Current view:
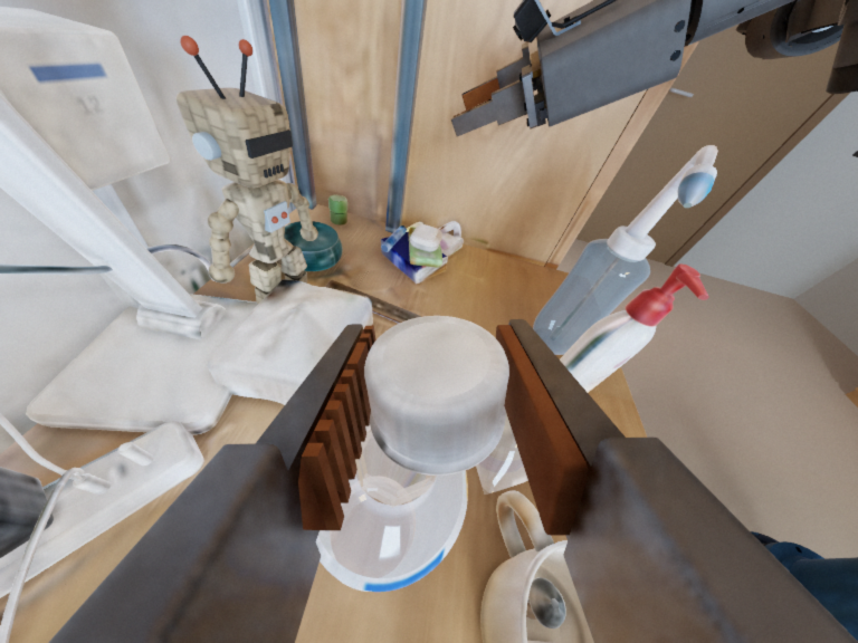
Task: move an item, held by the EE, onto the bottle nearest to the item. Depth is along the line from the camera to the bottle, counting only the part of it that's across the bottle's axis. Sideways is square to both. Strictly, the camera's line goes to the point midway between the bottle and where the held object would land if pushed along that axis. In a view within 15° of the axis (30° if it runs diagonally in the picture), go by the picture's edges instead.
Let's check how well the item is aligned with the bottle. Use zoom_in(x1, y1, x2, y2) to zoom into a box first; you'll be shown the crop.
zoom_in(330, 290, 550, 510)
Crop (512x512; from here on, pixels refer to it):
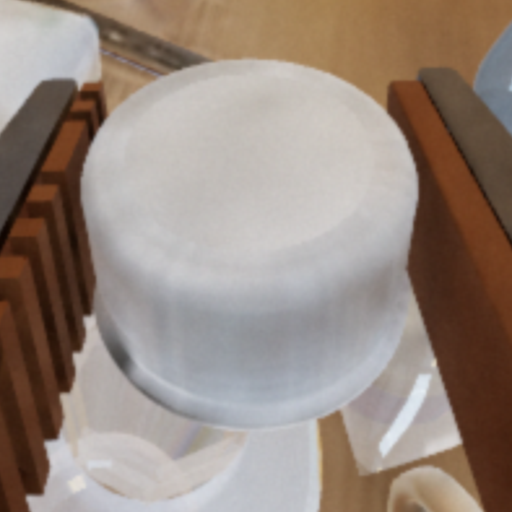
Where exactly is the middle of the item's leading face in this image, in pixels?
(249,273)
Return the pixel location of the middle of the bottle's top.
(167,358)
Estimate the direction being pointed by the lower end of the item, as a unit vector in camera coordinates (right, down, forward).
[0.02, 0.80, 0.61]
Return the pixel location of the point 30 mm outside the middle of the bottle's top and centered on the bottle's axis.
(210,231)
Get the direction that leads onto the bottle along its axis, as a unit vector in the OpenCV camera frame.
[-0.19, 0.66, 0.72]
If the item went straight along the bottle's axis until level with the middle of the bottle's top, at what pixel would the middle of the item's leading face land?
(217,340)
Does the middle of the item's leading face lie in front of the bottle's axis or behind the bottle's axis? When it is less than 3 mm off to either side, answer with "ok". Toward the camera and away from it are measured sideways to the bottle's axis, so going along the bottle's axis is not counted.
Behind
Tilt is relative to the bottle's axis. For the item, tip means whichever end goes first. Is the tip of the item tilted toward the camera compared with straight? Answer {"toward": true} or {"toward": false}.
{"toward": true}
